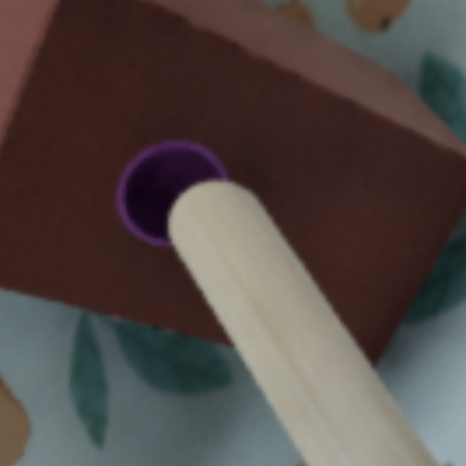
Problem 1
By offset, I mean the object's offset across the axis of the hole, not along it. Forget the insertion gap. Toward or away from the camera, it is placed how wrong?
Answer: Too much toward the camera
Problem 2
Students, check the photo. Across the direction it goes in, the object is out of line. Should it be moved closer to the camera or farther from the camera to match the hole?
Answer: Farther
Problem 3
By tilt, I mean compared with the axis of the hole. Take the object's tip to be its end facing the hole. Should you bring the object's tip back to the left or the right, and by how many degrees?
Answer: The left, 5°
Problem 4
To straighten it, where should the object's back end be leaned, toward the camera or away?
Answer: It should be leaned away from the camera.
